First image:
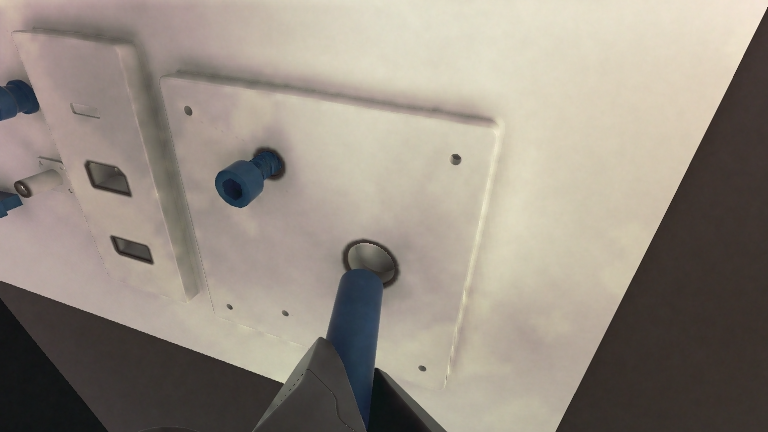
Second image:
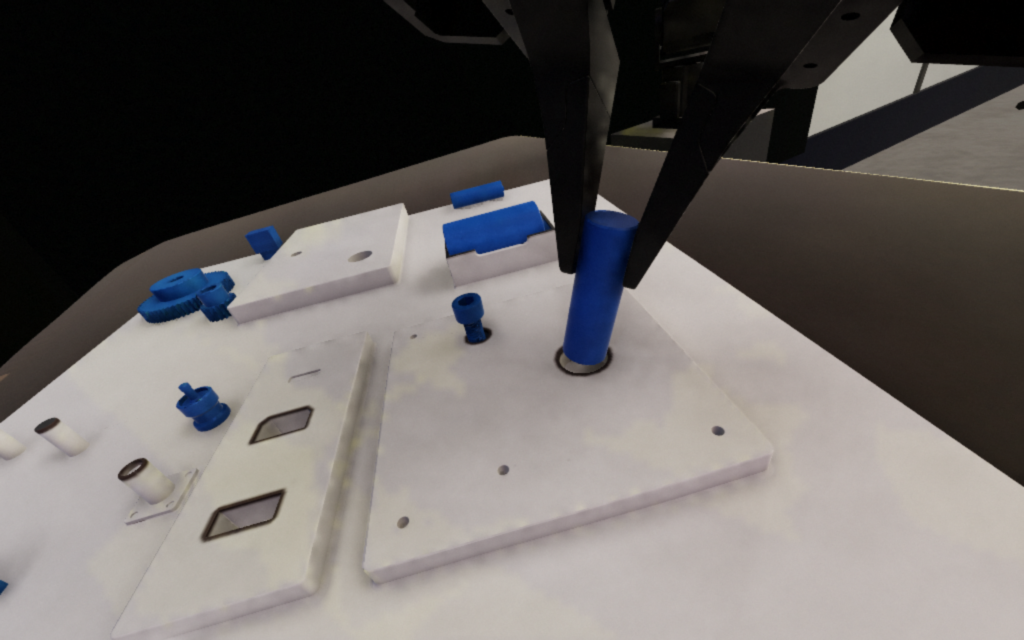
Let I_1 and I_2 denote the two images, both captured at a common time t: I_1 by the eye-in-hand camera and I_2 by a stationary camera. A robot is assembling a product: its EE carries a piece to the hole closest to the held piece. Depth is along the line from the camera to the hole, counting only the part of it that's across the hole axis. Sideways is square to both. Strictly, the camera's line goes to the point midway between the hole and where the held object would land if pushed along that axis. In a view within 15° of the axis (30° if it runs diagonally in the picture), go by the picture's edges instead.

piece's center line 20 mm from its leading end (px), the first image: [353, 330]
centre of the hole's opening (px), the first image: [370, 265]
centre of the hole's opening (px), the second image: [583, 356]
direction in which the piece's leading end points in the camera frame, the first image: [0.08, -0.56, 0.83]
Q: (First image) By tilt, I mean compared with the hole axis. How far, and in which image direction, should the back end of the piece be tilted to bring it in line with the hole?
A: 14° to the left
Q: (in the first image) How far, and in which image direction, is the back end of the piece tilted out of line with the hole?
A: 14° to the right
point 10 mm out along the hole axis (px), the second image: [580, 335]
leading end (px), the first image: [361, 285]
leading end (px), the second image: [584, 351]
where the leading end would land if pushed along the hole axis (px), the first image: [367, 274]
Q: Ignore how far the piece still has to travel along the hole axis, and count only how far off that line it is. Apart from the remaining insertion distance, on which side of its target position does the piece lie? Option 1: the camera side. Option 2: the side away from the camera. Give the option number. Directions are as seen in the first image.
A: 2
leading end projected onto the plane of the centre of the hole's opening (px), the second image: [585, 364]
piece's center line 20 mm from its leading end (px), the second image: [593, 304]
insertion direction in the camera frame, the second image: [0.20, 0.81, 0.55]
